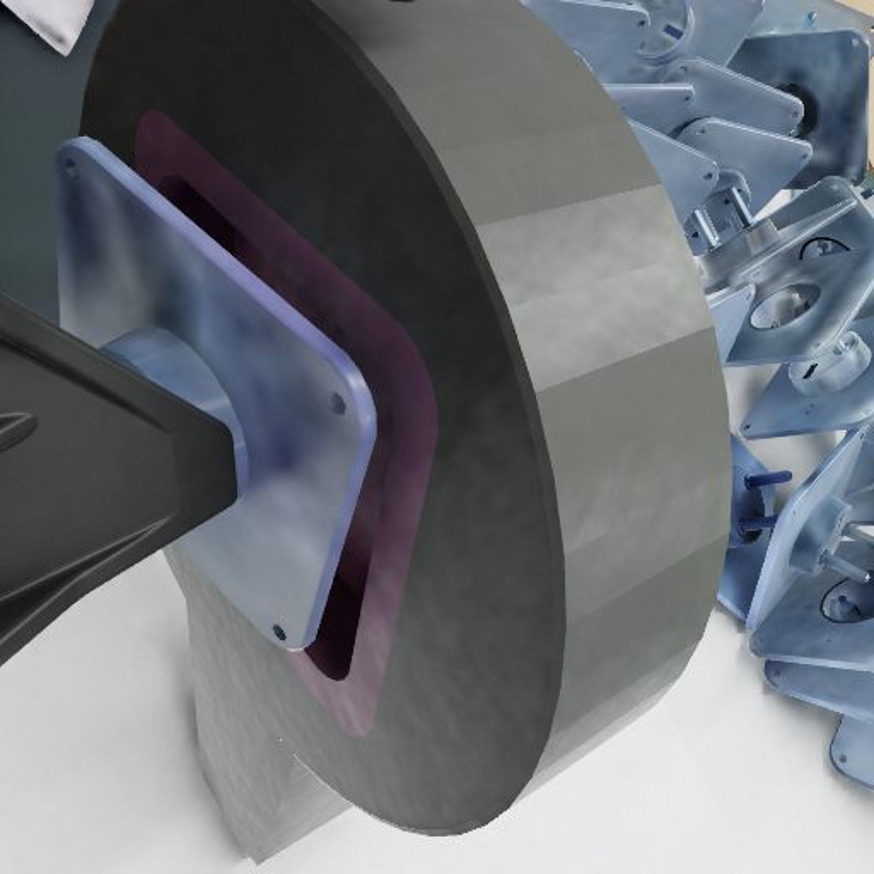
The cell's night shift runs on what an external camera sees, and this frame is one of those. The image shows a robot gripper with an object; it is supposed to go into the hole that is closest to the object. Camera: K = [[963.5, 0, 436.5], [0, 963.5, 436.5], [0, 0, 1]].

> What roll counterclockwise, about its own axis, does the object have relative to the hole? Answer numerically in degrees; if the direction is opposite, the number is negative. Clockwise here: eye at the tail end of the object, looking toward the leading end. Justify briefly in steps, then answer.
Across its leading end, its midline runs from (73, 289) to (345, 548)
Matched to the hole, that would run from (75, 311) to (350, 528)
So it's rolled about 8° clockwise
Final answer: -8
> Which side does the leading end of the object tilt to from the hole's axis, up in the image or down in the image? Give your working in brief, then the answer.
Leading end at (199, 409)
10 mm back along its center line: (145, 437)
If it were straight, that would be at (138, 428)
The difference has a component of 10.9 px down in the image
At about 6.81 px/mm, that's 10.9 / 6.81 = 1.6 mm
Its tail end leans asin(1.6 / 10) = 9° that way, so its leading end points up in the image
Final answer: Up
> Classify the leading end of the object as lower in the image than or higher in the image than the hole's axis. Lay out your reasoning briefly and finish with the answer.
Leading end at (199, 409), hole at (251, 433)
Gap along the axis ≈ 9.8 mm
Pushed straight in, it lands at (255, 392)
Its miss has a component of 37.9 px up in the image
Scale that way ≈ 6.18 px/mm
Offset = 37.9 / 6.18 = 6.1 mm
Final answer: Higher
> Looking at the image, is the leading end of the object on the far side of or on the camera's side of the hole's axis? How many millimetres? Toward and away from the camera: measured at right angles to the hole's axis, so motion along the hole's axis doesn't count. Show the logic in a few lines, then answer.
Leading end at (199, 409), hole at (251, 433)
Gap along the axis ≈ 9.8 mm
Pushed straight in, it lands at (255, 392)
Its miss has a component of 17.1 px towards the camera
Scale that way ≈ 2.57 px/mm
Offset = 17.1 / 2.57 = 6.7 mm
Final answer: Camera's side, 6.7 mm
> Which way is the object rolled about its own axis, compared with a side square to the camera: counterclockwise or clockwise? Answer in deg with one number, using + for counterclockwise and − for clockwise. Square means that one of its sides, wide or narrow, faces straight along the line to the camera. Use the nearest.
35
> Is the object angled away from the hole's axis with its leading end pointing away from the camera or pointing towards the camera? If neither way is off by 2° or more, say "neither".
Away
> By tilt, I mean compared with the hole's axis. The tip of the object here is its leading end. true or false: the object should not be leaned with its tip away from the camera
true
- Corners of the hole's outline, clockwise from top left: (155, 152), (403, 386), (343, 702), (160, 461)
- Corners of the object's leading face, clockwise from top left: (68, 110), (394, 388), (310, 661), (77, 422)
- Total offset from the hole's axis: 9.0 mm
